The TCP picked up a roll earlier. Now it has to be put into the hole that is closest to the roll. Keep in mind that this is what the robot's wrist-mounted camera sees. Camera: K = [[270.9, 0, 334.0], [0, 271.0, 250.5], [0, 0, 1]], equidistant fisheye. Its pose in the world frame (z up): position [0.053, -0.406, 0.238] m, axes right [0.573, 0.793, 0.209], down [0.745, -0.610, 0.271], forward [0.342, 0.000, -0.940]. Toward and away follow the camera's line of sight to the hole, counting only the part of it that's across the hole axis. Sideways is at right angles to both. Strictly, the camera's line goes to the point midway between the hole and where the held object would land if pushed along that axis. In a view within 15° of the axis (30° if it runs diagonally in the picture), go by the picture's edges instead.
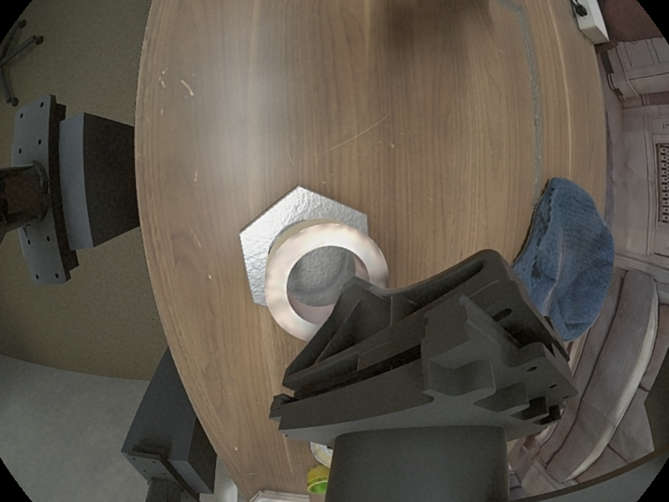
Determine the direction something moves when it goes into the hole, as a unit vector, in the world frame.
[0.00, 0.00, -1.00]
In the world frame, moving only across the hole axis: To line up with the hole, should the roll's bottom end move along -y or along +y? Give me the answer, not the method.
-y
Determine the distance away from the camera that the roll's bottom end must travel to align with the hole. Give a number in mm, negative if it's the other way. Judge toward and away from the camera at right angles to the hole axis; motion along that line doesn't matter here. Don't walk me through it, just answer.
10
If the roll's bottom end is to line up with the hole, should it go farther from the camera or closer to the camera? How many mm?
10 mm farther
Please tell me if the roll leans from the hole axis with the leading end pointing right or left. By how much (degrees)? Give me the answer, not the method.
2° left
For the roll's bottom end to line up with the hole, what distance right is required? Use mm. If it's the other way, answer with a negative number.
-4
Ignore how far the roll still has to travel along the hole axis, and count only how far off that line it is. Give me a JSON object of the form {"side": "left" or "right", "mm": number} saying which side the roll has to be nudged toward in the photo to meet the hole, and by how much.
{"side": "left", "mm": 4}
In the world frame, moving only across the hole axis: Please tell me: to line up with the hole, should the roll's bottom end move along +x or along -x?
+x
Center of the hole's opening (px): (308, 259)
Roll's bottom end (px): (320, 273)
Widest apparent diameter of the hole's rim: 81 px
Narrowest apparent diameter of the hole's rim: 77 px
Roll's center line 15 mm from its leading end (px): (325, 281)
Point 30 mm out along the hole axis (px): (313, 271)
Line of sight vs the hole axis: 19°
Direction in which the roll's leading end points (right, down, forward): [-0.22, -0.22, 0.95]
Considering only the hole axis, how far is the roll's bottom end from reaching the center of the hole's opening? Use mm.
Hard to tell at this size: about 41 to 65 mm. A closer look would settle it.
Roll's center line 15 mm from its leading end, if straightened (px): (324, 282)
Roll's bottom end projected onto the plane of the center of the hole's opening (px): (308, 247)
